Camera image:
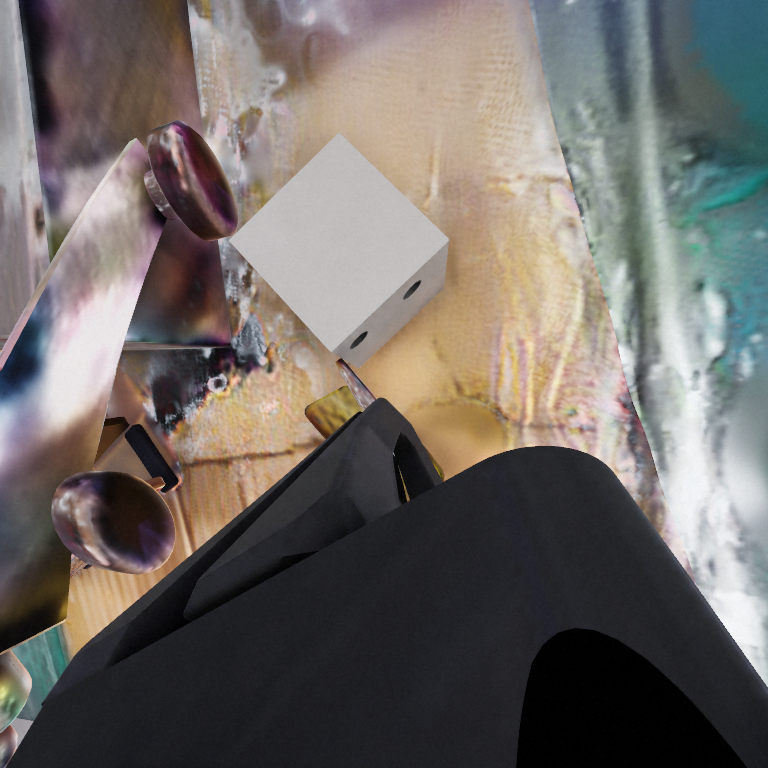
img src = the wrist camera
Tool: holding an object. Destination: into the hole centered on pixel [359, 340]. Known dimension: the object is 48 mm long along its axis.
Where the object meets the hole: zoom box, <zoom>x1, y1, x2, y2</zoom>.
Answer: <zoom>300, 320, 410, 430</zoom>
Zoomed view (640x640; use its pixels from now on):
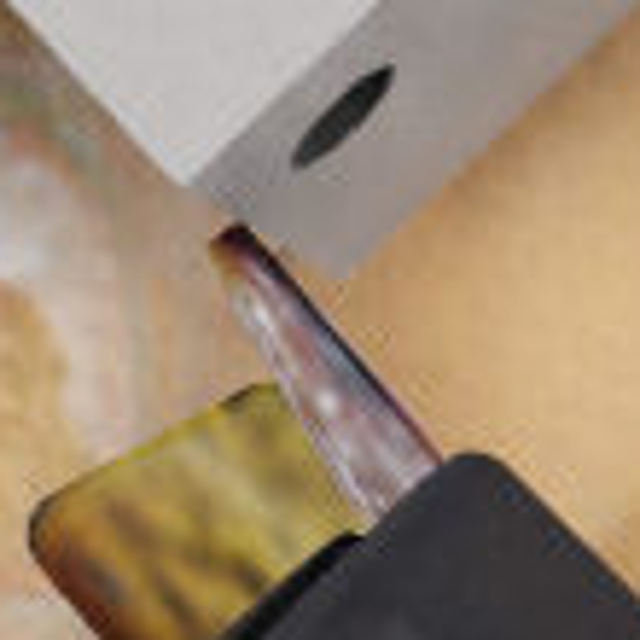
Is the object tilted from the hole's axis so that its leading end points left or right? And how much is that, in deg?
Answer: 7° right
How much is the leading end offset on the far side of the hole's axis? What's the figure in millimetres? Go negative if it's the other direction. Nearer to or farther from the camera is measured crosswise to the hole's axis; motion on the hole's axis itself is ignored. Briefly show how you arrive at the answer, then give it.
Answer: Leading end at (219, 232), hole at (343, 117)
Gap along the axis ≈ 1.0 mm
Pushed straight in, it lands at (206, 217)
Its miss has a component of 19.0 px towards the camera
Scale that way ≈ 5.2 px/mm
Offset = 19.0 / 5.2 = 3.7 mm
=> -3.7
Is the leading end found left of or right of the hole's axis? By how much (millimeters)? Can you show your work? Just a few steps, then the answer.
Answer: Leading end at (219, 232), hole at (343, 117)
Gap along the axis ≈ 1.0 mm
Pushed straight in, it lands at (206, 217)
Its miss has a component of 169.0 px left
Scale that way ≈ 19.08 px/mm
Offset = 169.0 / 19.08 = 8.9 mm
=> 8.9 mm left
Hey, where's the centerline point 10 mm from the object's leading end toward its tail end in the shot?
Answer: (332, 389)
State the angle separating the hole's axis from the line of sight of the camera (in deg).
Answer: 75
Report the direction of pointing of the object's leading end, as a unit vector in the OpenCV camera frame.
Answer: [-0.58, -0.81, -0.01]
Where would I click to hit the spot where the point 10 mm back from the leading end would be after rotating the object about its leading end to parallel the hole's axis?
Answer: (347, 373)
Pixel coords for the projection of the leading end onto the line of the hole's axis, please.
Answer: (356, 131)
